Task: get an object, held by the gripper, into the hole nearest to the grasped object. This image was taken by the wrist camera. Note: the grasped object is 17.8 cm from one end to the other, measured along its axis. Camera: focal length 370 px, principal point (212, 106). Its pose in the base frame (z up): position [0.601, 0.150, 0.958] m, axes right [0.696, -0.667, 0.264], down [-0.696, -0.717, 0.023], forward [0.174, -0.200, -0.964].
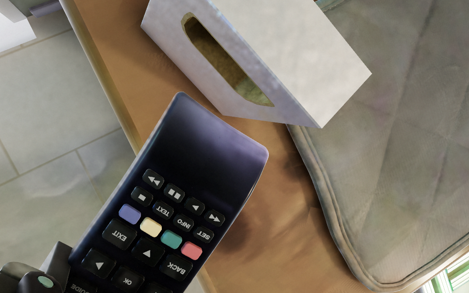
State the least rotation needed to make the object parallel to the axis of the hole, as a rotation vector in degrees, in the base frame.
[0, 8, -12]
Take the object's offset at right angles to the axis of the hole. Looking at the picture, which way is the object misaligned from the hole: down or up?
Down
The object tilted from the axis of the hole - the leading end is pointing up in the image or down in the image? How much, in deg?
up, 10°
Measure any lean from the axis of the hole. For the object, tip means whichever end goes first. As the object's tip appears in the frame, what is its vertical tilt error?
Tip tilted up
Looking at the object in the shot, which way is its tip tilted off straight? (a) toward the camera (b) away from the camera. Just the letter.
a
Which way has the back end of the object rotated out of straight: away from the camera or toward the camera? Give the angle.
Away from the camera, 10°
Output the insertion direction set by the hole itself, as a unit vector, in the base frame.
[1.00, 0.00, 0.00]
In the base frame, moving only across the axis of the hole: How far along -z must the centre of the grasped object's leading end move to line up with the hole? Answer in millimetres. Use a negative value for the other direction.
+5
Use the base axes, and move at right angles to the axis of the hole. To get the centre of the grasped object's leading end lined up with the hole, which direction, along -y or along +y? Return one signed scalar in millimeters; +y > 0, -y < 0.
+16
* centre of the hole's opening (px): (222, 63)
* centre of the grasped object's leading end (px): (224, 118)
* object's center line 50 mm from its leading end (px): (152, 222)
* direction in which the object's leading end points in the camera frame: [0.57, -0.82, 0.00]
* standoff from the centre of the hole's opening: 16 mm
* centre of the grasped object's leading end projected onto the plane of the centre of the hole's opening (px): (251, 91)
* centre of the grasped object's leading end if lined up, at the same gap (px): (195, 90)
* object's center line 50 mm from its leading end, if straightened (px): (131, 213)
